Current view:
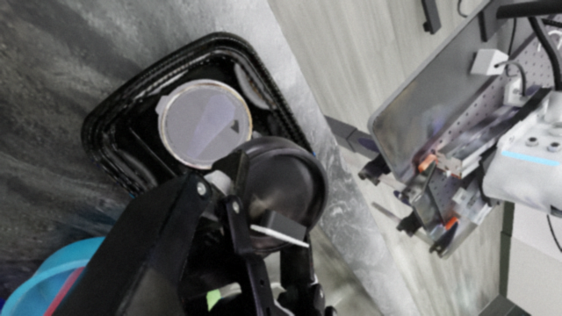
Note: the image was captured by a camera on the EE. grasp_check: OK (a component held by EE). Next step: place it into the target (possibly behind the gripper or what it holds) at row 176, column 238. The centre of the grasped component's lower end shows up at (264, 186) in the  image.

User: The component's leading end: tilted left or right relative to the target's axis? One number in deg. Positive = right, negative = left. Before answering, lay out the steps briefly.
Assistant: Leading end at (264, 186)
50 mm back along its center line: (296, 228)
If it were straight, that would be at (297, 229)
The difference has a component of 0.8 px left
At about 1.71 px/mm, that's 0.8 / 1.71 = 0.5 mm
Its tail end leans asin(0.5 / 50) = 1° that way, so its leading end points right
=> 1
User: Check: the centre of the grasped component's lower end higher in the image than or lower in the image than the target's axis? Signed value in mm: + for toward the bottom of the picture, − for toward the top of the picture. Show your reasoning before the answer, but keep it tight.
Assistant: Leading end at (264, 186), target at (238, 176)
Gap along the axis ≈ 60.8 mm
Pushed straight in, it lands at (241, 156)
Its miss has a component of 19.5 px toward the top of the picture
Scale that way ≈ 0.97 px/mm
Offset = 19.5 / 0.97 = 20.1 mm
=> -20.1
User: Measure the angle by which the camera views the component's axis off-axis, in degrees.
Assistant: 35°
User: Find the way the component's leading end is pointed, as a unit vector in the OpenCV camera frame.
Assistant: [-0.41, -0.35, 0.84]
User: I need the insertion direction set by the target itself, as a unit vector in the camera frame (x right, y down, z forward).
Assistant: [-0.41, -0.36, 0.83]
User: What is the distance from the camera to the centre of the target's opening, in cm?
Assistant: 23.6 cm
